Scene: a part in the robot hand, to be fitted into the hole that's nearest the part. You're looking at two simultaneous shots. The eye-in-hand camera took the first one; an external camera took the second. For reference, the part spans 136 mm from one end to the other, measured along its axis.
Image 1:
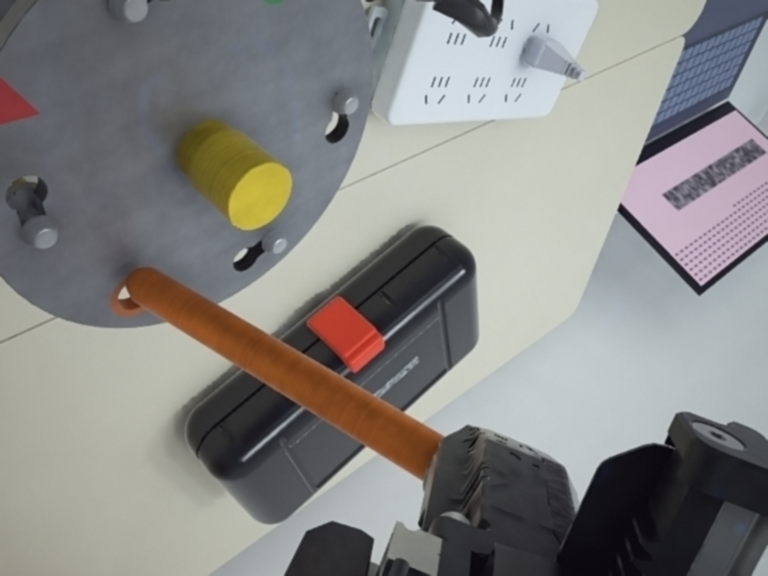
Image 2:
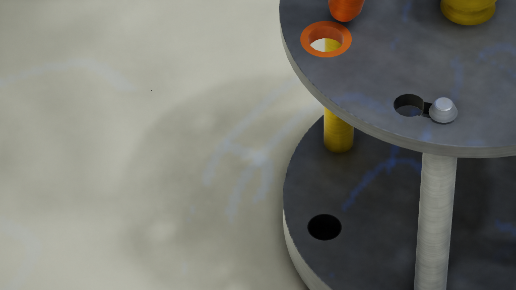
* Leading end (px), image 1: [136, 280]
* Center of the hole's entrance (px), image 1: [136, 293]
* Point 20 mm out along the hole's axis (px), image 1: [169, 331]
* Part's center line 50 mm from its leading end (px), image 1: [255, 351]
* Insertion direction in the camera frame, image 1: [-0.67, -0.57, 0.48]
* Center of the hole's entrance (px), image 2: [326, 39]
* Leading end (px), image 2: [342, 12]
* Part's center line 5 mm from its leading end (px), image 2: [345, 3]
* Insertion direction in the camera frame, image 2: [0.02, 0.67, 0.75]
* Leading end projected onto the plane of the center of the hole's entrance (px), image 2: [342, 21]
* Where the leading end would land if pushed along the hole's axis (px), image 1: [129, 272]

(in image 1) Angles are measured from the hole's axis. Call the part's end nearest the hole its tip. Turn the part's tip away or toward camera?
toward

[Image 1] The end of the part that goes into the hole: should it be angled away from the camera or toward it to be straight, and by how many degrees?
Toward the camera, 2°

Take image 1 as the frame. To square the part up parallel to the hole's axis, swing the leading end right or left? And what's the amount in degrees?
Right, 13°

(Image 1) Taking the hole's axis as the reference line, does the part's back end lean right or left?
Right

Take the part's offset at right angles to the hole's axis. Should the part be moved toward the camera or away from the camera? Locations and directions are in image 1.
away from the camera
